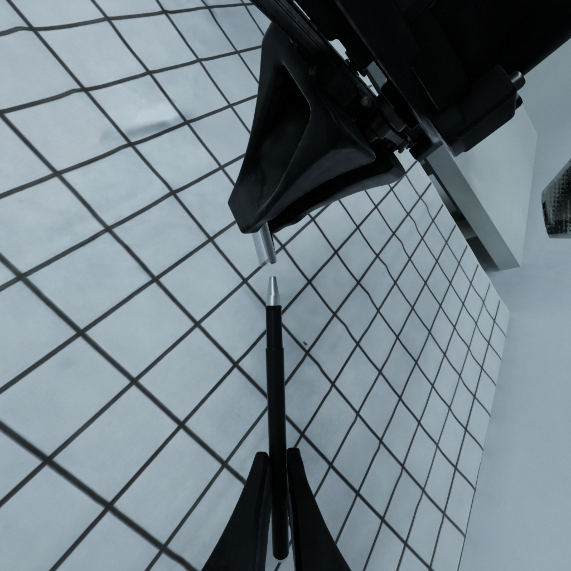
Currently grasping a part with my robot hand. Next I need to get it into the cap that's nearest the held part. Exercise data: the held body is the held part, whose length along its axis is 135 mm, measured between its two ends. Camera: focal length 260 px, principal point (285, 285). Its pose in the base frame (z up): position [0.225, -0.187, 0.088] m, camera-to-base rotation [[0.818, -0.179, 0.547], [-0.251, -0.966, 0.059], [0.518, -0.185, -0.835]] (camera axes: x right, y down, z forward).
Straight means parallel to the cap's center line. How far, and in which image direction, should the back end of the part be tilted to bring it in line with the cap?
12.8° to the right
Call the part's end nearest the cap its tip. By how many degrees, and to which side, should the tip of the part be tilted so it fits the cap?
12.8° to the left
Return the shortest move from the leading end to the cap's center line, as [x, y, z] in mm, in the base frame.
[1.0, 0.0, -2.2]
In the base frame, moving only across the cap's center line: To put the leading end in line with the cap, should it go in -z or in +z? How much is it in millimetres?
2.2 mm -z
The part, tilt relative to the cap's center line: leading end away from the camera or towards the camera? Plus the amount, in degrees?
0.9° away
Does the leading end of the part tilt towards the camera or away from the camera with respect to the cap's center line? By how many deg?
0.9° away
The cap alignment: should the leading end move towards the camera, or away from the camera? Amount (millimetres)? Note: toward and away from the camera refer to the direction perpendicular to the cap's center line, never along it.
Can't tell exactly from this view: somewhere between 1.0 mm towards and 13.0 mm away. I'd look again from closer, or from another side.
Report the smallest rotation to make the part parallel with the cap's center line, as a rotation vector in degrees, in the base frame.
[-6, 0, 11]
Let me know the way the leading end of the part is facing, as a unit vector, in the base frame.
[0.20, 0.98, 0.09]
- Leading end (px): (272, 276)
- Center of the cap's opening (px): (268, 263)
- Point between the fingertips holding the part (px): (277, 466)
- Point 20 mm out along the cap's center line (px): (278, 300)
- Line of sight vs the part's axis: 83.0°
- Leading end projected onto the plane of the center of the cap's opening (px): (269, 263)
